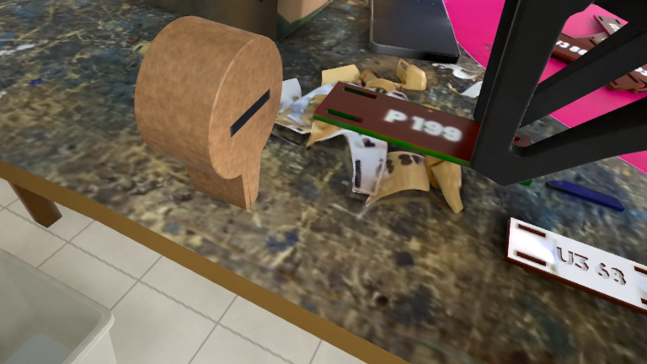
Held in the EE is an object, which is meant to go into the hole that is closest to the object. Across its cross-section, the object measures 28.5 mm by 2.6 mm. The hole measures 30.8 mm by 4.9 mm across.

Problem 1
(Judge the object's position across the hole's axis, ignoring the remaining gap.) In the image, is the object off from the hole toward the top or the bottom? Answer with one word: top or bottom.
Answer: top
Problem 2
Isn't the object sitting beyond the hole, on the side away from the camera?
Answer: Yes
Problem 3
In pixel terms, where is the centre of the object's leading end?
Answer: (326, 98)
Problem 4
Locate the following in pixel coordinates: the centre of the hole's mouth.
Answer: (251, 111)
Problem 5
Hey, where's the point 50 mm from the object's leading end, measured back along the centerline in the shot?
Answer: (448, 135)
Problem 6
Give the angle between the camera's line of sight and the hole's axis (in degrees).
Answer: 66°
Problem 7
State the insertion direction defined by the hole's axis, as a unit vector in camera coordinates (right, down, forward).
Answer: [-0.92, -0.33, 0.19]
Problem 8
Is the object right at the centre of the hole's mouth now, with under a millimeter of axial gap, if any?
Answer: no
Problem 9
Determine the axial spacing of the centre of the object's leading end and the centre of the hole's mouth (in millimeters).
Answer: 29.0 mm
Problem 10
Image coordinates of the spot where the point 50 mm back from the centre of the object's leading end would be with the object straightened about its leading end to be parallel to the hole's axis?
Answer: (447, 136)
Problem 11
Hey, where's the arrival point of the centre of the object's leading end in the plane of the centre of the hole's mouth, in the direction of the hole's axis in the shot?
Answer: (262, 78)
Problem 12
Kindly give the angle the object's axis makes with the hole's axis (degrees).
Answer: 1°
